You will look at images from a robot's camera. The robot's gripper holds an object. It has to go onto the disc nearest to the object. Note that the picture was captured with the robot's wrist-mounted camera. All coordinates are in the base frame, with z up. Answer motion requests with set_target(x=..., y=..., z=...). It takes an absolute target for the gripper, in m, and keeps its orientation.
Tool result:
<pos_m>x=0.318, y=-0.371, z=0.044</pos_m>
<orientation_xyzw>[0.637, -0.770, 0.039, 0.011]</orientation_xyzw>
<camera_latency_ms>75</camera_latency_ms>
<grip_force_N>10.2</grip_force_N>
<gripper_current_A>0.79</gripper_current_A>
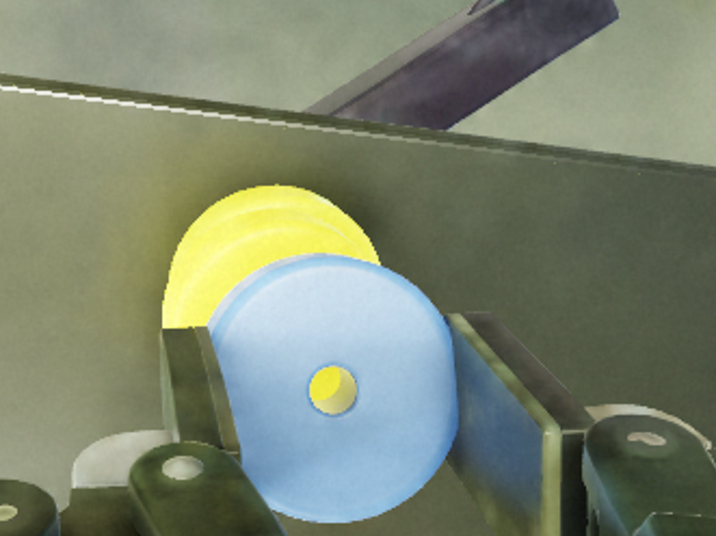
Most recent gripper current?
0.79 A
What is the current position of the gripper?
x=0.318, y=-0.371, z=0.044
